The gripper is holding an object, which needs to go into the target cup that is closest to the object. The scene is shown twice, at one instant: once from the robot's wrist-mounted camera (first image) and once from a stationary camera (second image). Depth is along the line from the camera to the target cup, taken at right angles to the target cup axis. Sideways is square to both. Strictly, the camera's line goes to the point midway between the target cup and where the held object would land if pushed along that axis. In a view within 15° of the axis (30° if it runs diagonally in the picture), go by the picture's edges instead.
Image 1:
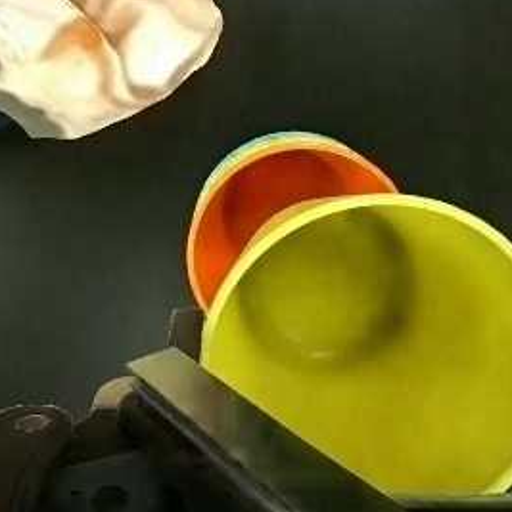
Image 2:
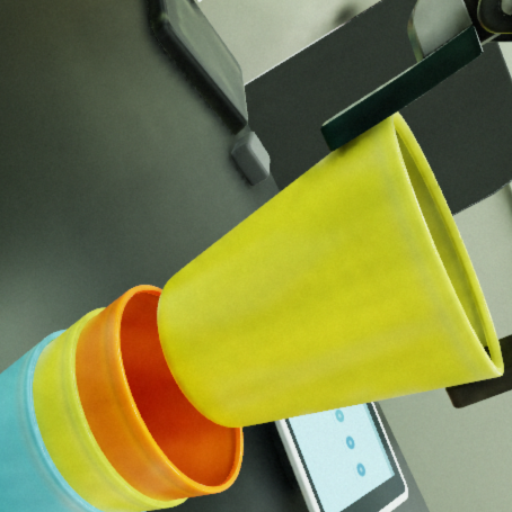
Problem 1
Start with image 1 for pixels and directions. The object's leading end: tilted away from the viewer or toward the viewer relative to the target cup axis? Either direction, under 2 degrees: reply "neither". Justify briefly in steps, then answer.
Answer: If it were straight, the object would be seen about 19° from end-on
It's seen about 16° from end-on
Its rear end leans 19 - 16 = 3° toward the viewer, so its leading end points away from the viewer
Answer: Away
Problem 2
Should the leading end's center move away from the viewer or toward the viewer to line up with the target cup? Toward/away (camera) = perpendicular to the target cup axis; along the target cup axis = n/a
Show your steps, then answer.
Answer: Image 1: leading end at [323, 282], target cup at [302, 257]
Image 2: leading end at [201, 354], target cup at [187, 385]
Let g be the gap along the axis, d the offset away from image 1's camera, and s the offset to the right in image 1
s ≈ 3.5 mm
In image 1 it looks 10.2 mm out along the axis: 0.28 g + 0.96 d - 0.02 s = 10.2
In image 2 it looks 8.8 mm out along the axis: 0.9 g + 0.34 d - 0.29 s = 8.8
Solving: g = 7.7 mm, d = 8.4 mm
Answer: Toward
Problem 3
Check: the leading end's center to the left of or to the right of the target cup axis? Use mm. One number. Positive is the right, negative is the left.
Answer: 3.5
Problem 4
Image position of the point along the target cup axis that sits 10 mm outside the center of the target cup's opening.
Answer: [305, 265]
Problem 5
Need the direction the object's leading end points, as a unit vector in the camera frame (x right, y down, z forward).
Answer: [-0.03, -0.15, 0.99]
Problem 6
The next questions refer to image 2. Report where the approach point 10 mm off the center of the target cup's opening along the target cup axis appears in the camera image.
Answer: [211, 375]
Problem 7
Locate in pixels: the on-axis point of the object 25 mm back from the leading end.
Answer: [263, 326]
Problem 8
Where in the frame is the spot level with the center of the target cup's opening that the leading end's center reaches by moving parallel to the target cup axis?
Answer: [183, 363]
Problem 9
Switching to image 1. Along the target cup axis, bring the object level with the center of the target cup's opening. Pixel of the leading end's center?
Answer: [320, 275]
